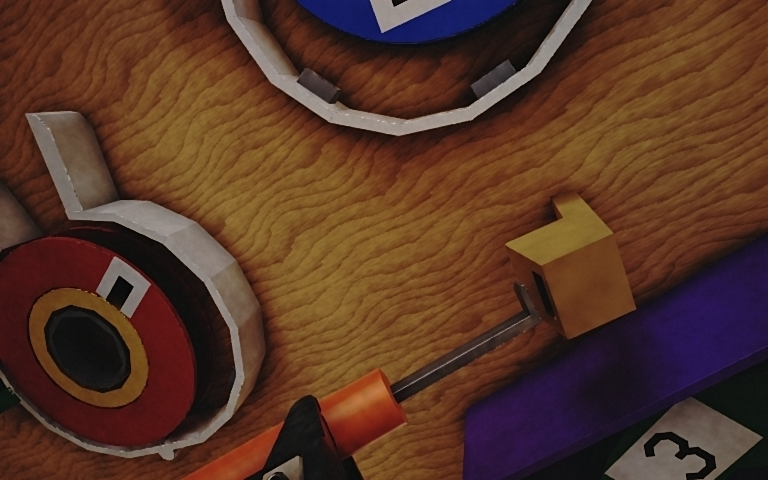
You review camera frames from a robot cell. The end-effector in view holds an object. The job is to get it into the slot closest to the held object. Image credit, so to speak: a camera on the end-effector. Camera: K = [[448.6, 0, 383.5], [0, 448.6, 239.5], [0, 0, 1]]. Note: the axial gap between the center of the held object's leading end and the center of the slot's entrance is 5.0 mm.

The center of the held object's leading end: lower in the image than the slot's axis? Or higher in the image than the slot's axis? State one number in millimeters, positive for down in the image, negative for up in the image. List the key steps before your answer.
Leading end at (530, 300), slot at (544, 295)
Gap along the axis ≈ 5.0 mm
Pushed straight in, it lands at (545, 293)
Its miss has a component of 1.1 px up in the image
Scale that way ≈ 3.39 px/mm
Offset = 1.1 / 3.39 = 0.3 mm
Answer: -0.3
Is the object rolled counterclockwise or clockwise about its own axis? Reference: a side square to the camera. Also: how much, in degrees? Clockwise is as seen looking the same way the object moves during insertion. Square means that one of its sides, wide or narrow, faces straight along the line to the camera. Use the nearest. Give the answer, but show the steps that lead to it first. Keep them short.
Across its leading end, its midline runs from (521, 281) to (538, 319)
Square to the camera, that would run from (517, 280) to (543, 320)
So it's rolled about 30° clockwise
Answer: 30° clockwise
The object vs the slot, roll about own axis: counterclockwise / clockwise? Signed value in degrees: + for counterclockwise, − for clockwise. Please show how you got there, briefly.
Across its leading end, its midline runs from (521, 281) to (538, 319)
Matched to the slot, that would run from (521, 281) to (539, 319)
So it's rolled about 1° clockwise
Answer: -1
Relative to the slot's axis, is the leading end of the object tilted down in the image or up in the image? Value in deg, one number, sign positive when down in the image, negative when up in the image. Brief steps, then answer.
Leading end at (530, 300)
50 mm back along its center line: (386, 382)
If it were straight, that would be at (379, 367)
The difference has a component of 15.9 px down in the image
At about 3.46 px/mm, that's 15.9 / 3.46 = 4.6 mm
Its back end leans asin(4.6 / 50) = 5° that way, so its leading end points up in the image
Answer: -5
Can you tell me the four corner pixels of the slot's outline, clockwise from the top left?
(531, 270), (541, 276), (556, 320), (546, 313)
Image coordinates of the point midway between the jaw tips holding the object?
(317, 417)
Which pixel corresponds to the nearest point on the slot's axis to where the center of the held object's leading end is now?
(529, 301)
